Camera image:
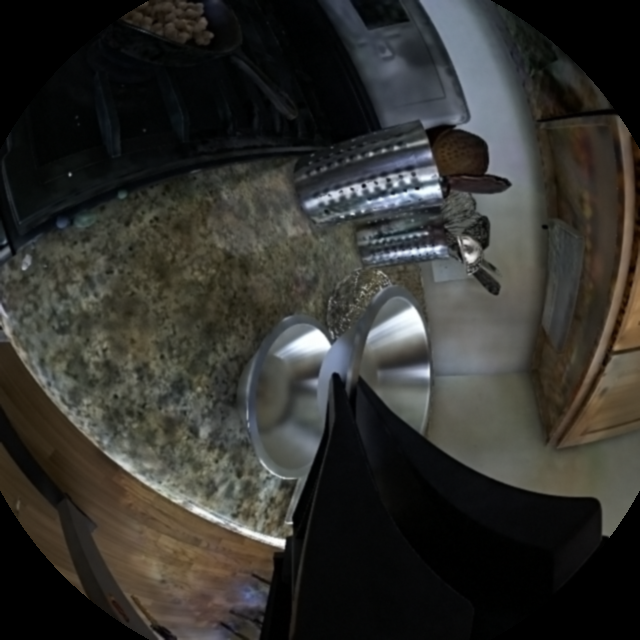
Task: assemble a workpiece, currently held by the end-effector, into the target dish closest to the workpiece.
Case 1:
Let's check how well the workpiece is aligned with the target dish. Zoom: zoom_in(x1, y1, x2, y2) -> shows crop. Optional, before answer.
zoom_in(180, 200, 520, 540)
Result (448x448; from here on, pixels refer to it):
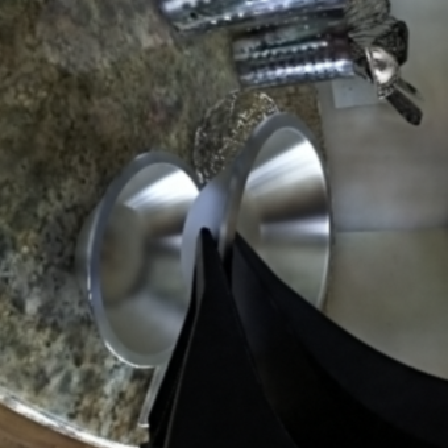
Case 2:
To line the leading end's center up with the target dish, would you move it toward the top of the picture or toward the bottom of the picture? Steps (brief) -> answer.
Leading end at (220, 244), target dish at (169, 261)
Gap along the axis ≈ 35.0 mm
Pushed straight in, it lands at (170, 241)
Its miss has a component of 19.4 px toward the top of the picture
Scale that way ≈ 1.55 px/mm
Offset = 19.4 / 1.55 = 12.5 mm
=> down
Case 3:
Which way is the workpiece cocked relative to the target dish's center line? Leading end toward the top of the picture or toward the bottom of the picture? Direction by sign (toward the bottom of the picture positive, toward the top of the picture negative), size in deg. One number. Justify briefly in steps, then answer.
Leading end at (220, 244)
30 mm back along its center line: (266, 248)
If it were straight, that would be at (270, 245)
The difference has a component of 3.4 px toward the bottom of the picture
At about 1.81 px/mm, that's 3.4 / 1.81 = 1.9 mm
Its tail end leans asin(1.9 / 30) = 4° that way, so its leading end points toward the top of the picture
=> -4
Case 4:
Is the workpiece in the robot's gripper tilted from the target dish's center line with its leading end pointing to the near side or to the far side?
far side
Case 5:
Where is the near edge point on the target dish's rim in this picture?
(100, 257)
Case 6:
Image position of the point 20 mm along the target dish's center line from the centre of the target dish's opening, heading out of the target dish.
(197, 263)
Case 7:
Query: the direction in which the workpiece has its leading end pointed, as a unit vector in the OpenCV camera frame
[-0.76, 0.07, 0.65]
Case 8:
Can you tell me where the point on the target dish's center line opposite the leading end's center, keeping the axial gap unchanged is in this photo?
(220, 265)
